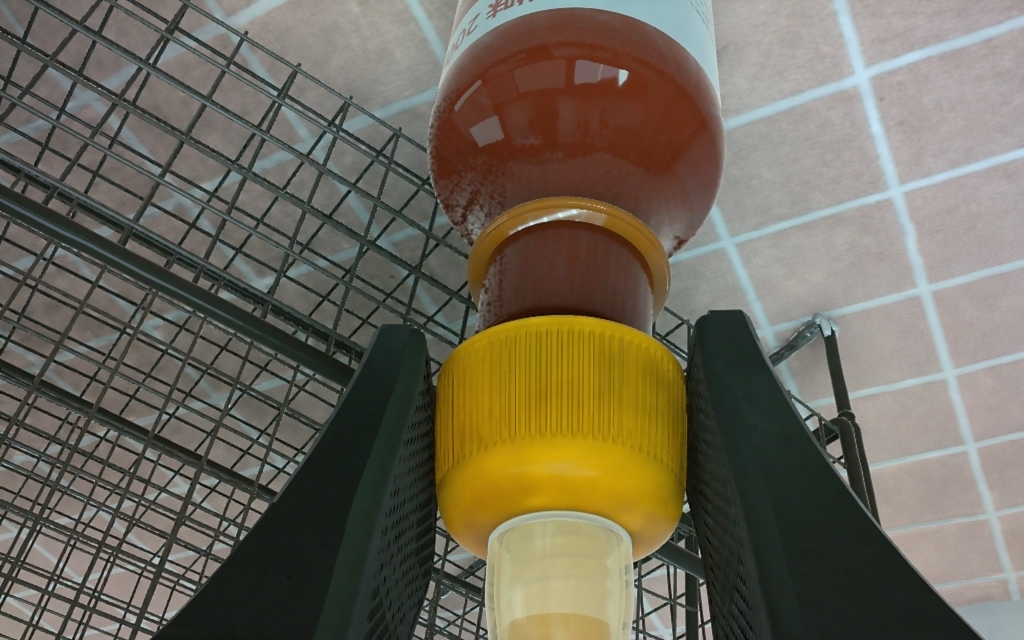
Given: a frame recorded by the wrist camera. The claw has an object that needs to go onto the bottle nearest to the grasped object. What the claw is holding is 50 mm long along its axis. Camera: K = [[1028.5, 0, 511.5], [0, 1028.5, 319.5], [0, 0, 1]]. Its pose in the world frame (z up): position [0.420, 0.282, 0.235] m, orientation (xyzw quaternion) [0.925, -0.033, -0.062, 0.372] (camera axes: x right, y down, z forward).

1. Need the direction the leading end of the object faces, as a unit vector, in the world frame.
[-0.05, 0.16, -0.99]
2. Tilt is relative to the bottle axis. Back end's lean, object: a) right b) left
a
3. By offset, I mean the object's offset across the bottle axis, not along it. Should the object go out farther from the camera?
Yes
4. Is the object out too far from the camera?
No
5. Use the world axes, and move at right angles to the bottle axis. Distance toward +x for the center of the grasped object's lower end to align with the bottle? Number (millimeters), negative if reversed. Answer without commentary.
-0.5
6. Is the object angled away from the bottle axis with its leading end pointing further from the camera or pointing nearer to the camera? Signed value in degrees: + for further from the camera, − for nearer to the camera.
-8.6
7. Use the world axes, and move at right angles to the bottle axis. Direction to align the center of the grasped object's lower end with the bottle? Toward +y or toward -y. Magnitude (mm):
-y, 1.9 mm
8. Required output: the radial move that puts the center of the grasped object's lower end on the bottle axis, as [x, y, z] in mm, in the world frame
[-0.5, -1.9, 0.0]
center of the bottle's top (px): x=559, y=370
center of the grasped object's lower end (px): x=560, y=388
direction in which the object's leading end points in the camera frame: [0.02, -0.80, 0.60]
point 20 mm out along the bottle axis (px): x=550, y=490
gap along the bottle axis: 5.0 mm
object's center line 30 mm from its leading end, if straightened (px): x=545, y=589
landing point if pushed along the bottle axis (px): x=562, y=360
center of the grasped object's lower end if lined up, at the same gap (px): x=557, y=398
